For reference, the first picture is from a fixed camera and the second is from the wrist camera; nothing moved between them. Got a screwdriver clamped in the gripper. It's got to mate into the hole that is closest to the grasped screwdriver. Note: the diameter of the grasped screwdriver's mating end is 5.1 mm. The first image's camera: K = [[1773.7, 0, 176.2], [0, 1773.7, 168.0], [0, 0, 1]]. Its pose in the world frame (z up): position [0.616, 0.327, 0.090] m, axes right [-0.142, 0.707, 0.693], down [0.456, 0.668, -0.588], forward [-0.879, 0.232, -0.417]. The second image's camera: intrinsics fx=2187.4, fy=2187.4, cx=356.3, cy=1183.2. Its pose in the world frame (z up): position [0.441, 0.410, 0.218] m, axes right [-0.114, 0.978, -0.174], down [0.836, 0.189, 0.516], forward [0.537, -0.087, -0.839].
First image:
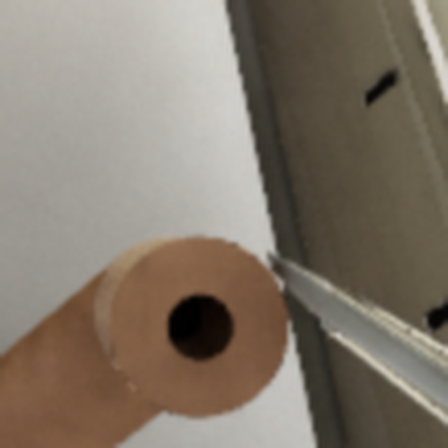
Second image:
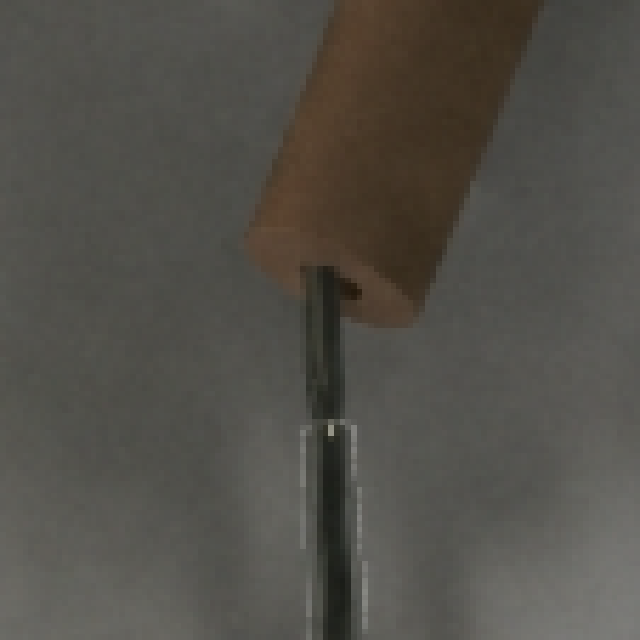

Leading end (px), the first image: x=272, y=263
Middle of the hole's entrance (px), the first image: x=200, y=327
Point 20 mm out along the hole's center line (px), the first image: x=225, y=339
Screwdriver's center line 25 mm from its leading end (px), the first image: x=410, y=359
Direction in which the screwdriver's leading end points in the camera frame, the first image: [-0.39, -0.25, 0.89]
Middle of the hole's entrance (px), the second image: x=330, y=281
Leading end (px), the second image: x=320, y=267
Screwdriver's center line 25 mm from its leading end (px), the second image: x=335, y=563
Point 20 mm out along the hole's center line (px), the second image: x=246, y=494
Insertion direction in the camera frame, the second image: [0.37, -0.93, -0.05]
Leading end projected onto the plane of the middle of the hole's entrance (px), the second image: x=328, y=245
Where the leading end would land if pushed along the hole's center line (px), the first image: x=269, y=263

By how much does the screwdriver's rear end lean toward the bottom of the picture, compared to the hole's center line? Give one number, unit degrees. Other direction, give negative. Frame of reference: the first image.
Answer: 17

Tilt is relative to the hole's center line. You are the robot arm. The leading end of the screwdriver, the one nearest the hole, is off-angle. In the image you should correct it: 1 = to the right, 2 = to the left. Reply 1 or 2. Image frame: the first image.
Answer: 1

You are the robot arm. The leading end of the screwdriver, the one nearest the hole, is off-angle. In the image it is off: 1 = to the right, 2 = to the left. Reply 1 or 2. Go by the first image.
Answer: 2

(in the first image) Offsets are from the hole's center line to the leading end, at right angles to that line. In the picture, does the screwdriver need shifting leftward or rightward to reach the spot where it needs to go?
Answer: It needs shifting leftward.

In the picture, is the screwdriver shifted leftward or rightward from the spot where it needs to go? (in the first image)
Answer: It's shifted rightward.

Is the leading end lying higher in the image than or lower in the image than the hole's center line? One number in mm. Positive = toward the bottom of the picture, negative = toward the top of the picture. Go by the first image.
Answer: -5.9

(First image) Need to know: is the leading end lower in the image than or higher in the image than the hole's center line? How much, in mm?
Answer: Higher, 5.9 mm

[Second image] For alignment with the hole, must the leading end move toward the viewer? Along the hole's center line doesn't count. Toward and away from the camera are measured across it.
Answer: No

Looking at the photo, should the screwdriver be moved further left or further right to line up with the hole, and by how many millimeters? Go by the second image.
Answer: Further right, 1.3 mm

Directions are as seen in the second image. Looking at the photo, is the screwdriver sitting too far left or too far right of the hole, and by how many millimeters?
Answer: Too far left, 1.3 mm
